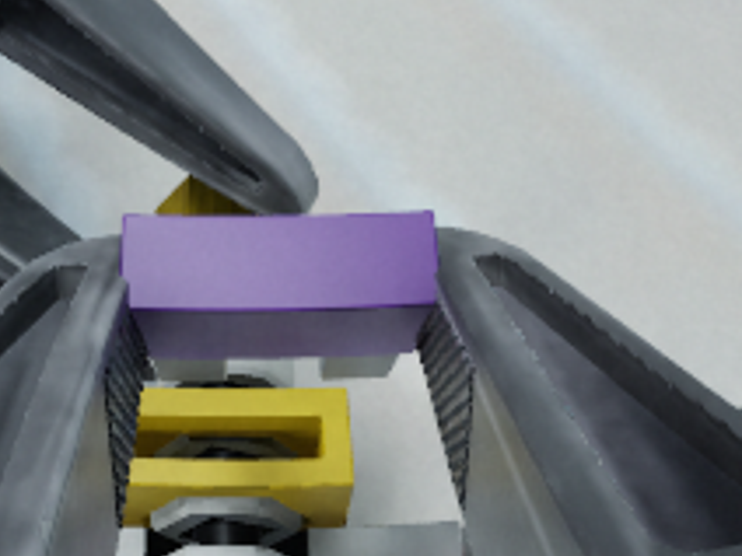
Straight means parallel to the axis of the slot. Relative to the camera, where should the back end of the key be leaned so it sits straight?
Away from the camera
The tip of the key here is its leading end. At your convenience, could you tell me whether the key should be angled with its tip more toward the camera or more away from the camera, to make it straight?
Toward
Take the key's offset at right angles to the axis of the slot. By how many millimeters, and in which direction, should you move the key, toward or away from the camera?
3.7 mm away from the camera
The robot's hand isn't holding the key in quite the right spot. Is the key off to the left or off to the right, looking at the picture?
It's off to the right.
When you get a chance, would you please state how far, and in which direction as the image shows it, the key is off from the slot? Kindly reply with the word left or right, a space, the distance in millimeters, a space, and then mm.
right 5.5 mm
